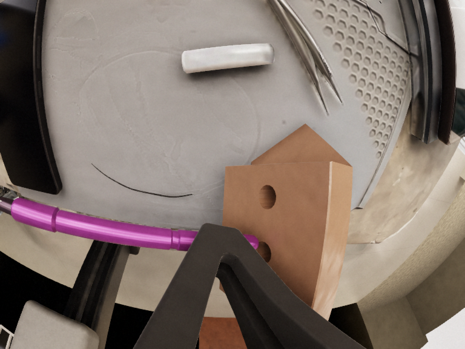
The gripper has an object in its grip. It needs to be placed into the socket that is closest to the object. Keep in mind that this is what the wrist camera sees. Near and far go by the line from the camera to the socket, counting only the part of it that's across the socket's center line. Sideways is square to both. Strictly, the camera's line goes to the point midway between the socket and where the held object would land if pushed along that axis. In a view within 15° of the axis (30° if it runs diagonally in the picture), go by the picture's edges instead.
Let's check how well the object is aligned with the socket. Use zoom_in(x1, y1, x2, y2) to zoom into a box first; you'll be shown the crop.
zoom_in(220, 190, 320, 290)
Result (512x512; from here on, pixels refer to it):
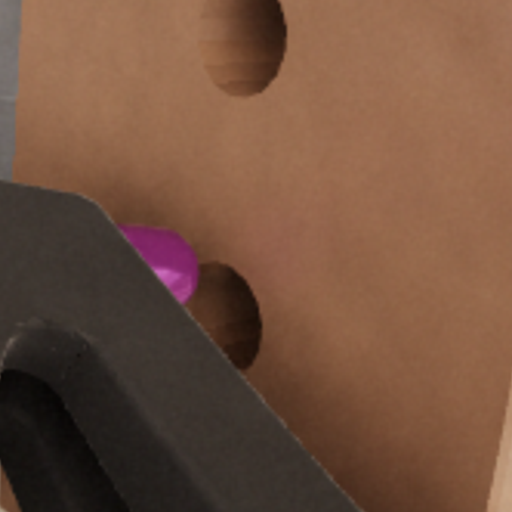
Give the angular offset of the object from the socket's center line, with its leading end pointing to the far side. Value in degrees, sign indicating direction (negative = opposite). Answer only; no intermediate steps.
-7
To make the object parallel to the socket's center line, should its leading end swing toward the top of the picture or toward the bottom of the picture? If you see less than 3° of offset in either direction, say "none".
up
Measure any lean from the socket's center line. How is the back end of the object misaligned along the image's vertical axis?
Tilted up
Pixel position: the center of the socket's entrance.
[218, 319]
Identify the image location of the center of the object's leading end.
[180, 272]
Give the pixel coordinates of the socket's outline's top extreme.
[205, 262]
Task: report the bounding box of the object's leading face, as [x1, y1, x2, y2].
[157, 229, 205, 316]
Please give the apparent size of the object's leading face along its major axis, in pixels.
87
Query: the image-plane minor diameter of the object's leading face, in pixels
48
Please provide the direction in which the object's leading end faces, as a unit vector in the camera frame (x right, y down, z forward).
[0.89, 0.17, 0.42]
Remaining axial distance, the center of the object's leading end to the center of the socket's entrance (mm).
2.9 mm
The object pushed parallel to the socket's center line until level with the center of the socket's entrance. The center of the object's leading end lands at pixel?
[207, 267]
